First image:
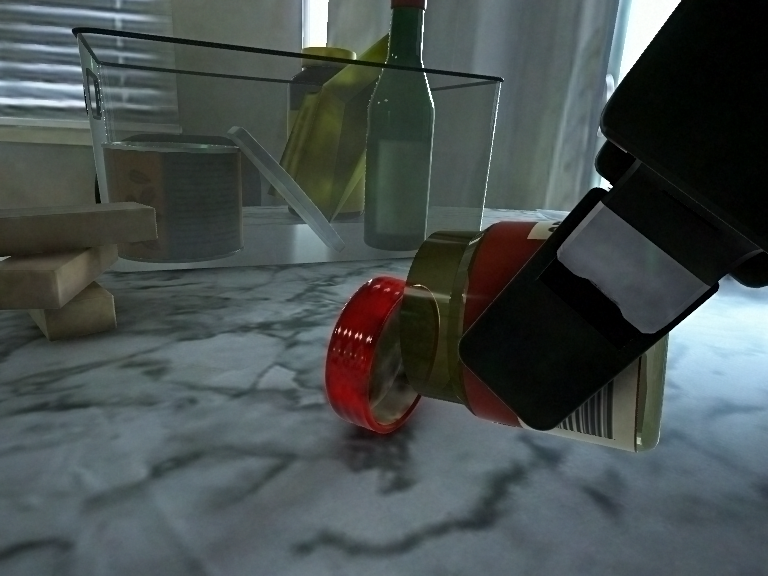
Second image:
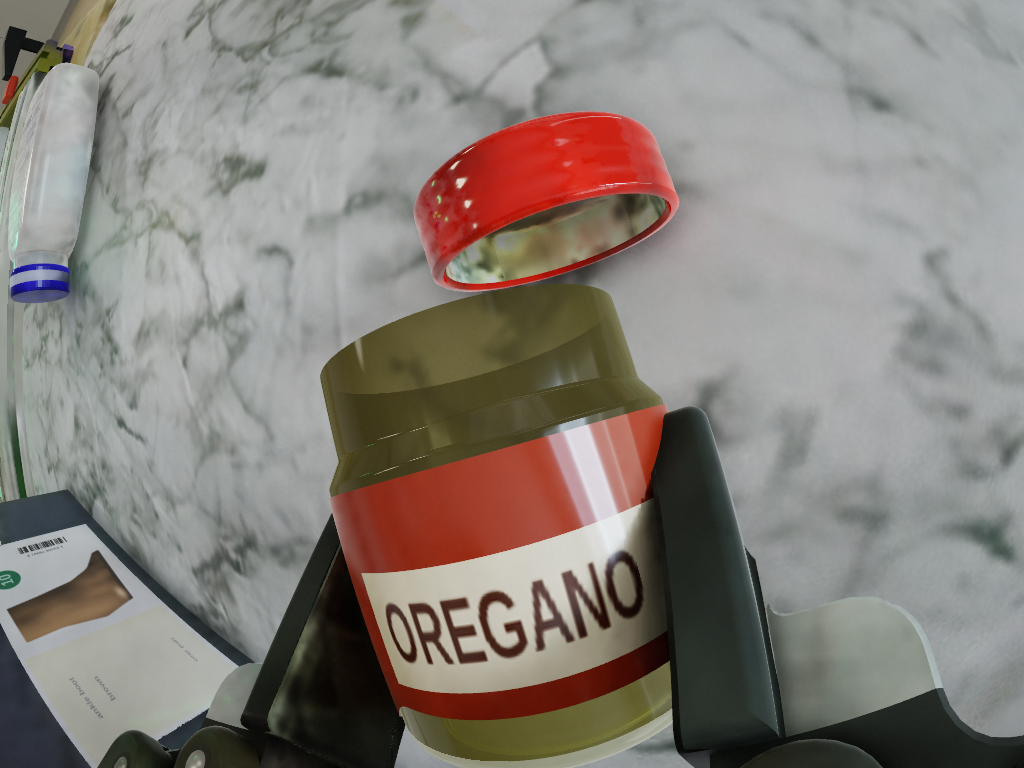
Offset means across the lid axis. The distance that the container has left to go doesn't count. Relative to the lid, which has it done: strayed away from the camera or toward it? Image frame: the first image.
toward
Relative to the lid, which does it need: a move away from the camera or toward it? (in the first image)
away
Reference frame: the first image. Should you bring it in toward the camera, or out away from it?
Out away from it
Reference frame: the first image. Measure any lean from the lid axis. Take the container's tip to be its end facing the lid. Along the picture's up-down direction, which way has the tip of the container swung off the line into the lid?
Downward
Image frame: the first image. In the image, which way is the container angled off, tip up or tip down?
Tip down
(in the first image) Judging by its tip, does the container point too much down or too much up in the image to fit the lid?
down
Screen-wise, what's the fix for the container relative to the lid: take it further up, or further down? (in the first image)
Take it further down on the screen.
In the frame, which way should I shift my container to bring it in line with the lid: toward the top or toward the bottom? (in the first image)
bottom
